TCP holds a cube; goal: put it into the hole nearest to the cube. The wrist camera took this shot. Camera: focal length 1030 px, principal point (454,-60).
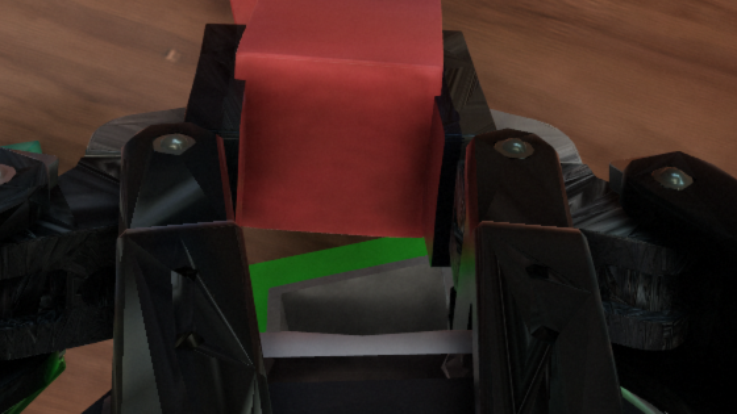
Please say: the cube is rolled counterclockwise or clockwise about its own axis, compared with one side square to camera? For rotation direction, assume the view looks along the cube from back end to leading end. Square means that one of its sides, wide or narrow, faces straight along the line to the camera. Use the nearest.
Clockwise

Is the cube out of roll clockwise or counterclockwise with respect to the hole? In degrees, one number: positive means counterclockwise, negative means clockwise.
-7

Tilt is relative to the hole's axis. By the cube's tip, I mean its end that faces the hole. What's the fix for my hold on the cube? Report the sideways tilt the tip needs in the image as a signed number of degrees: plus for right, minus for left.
13°

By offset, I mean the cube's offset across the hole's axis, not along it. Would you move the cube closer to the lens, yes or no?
No

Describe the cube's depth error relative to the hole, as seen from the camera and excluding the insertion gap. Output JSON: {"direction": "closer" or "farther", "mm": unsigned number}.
{"direction": "closer", "mm": 2}
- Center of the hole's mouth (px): (366,331)
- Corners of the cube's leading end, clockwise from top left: (259,128), (425,140), (425,241), (228,228)
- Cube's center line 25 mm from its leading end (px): (345,38)
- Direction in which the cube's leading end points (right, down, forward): [-0.09, 0.95, 0.31]
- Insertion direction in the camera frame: [0.13, 0.94, 0.31]
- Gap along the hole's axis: 31 mm
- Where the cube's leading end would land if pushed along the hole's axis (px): (366,337)
